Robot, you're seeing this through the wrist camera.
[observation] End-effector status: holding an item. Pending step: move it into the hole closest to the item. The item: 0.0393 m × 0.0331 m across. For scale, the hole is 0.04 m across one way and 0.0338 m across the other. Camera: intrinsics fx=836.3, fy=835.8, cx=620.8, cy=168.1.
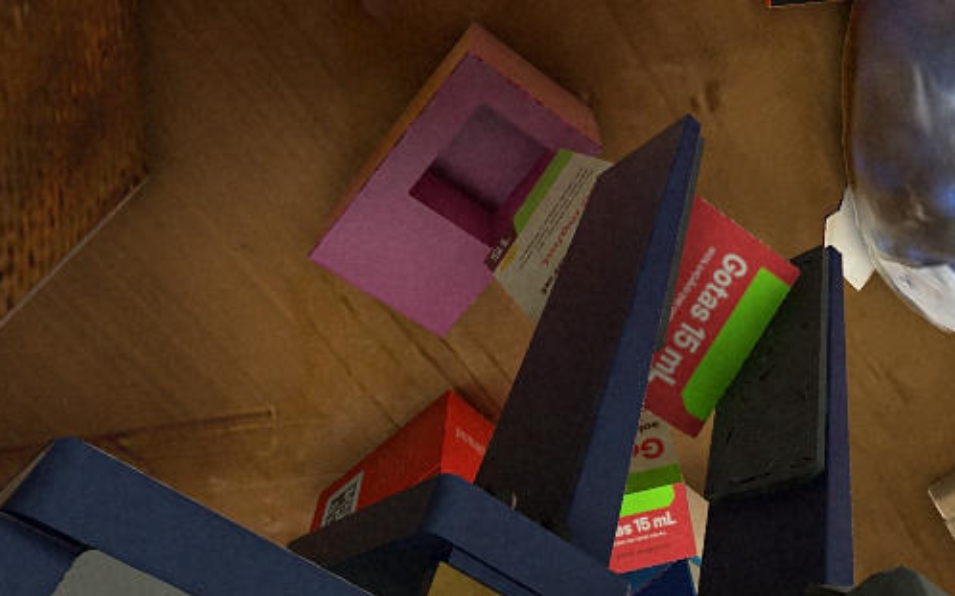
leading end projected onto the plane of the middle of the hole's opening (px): (560, 184)
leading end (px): (567, 235)
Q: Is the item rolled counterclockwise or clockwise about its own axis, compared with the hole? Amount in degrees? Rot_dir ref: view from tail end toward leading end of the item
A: counterclockwise, 1°
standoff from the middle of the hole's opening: 37.6 mm
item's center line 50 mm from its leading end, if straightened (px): (581, 329)
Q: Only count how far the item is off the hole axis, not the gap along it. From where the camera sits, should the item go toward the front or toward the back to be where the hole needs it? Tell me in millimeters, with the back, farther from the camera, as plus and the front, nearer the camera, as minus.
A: -3.8 mm
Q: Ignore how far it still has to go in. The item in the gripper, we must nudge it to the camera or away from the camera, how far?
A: To the camera, 3.8 mm.
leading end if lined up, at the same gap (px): (483, 227)
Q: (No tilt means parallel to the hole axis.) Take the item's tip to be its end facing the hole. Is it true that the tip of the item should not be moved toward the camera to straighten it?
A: No
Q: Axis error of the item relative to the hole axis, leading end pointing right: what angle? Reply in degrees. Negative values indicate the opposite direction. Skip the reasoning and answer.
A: -12
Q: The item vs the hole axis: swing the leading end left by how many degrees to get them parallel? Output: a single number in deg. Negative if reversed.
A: -12
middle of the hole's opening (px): (486, 177)
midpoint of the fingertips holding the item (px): (719, 218)
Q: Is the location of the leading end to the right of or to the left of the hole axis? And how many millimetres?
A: right, 23.9 mm
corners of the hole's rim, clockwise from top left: (481, 100), (565, 160), (491, 248), (407, 193)
